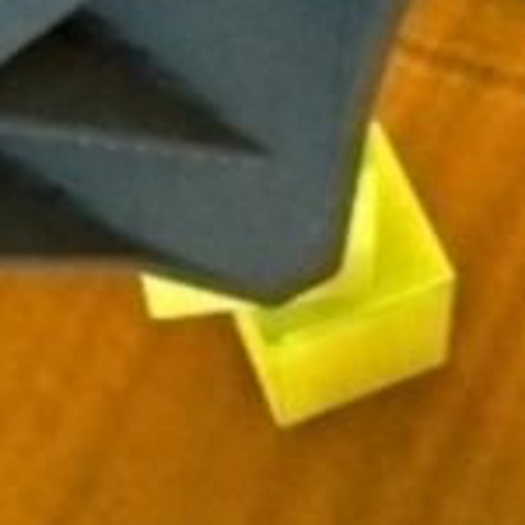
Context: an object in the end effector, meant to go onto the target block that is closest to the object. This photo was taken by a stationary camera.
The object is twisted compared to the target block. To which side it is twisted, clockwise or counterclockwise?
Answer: Clockwise
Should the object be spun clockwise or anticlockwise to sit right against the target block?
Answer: anticlockwise
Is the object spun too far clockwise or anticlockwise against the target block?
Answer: clockwise
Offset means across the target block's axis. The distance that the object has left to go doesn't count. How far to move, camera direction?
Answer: 1.2 mm away from the camera.
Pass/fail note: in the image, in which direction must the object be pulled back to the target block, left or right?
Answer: Right
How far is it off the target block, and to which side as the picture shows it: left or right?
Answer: 9.5 mm to the left
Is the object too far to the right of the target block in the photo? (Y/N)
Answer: N
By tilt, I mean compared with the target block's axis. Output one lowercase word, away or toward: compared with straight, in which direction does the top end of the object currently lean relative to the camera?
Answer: away
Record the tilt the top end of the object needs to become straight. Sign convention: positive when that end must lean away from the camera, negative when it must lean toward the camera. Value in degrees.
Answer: -4°
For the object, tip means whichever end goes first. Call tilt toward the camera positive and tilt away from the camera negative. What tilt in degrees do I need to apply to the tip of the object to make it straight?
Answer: -4°
